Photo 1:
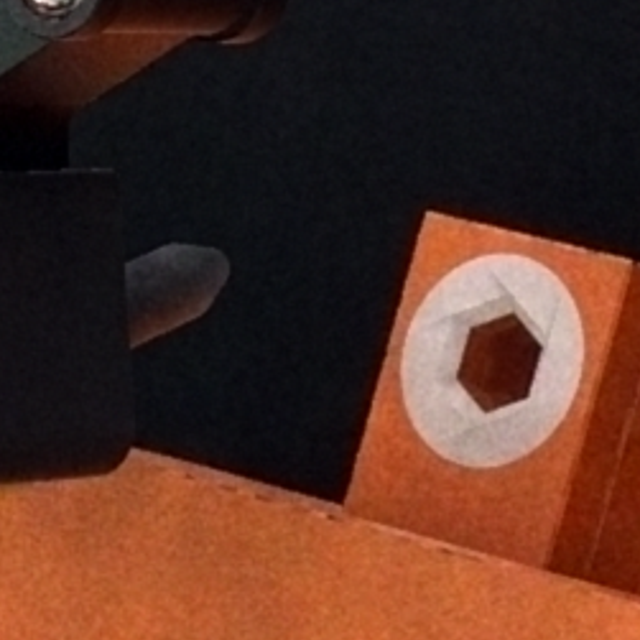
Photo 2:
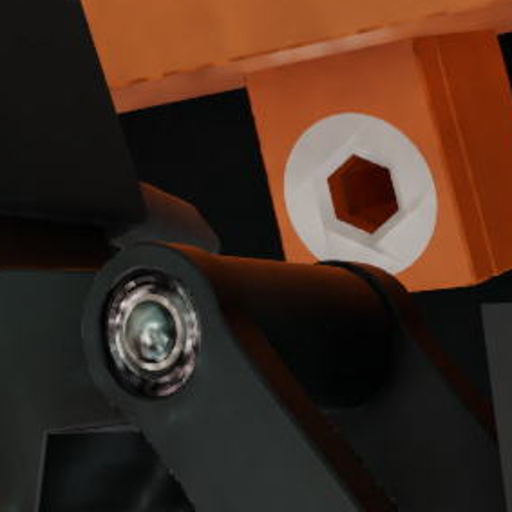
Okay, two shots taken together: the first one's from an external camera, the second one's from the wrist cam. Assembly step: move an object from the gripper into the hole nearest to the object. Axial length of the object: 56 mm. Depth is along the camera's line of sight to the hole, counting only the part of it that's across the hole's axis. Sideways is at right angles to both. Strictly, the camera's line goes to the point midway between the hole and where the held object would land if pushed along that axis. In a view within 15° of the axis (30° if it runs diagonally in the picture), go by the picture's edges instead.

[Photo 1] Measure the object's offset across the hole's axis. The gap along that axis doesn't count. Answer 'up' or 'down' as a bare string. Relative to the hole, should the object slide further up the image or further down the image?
down
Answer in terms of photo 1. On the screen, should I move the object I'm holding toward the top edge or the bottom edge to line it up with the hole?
bottom
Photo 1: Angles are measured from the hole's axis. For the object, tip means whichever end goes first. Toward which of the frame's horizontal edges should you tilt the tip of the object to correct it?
Toward the bottom edge
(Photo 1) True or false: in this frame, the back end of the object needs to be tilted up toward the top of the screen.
True
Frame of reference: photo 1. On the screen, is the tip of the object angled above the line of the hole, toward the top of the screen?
Yes
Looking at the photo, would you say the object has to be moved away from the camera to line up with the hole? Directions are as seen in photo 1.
No
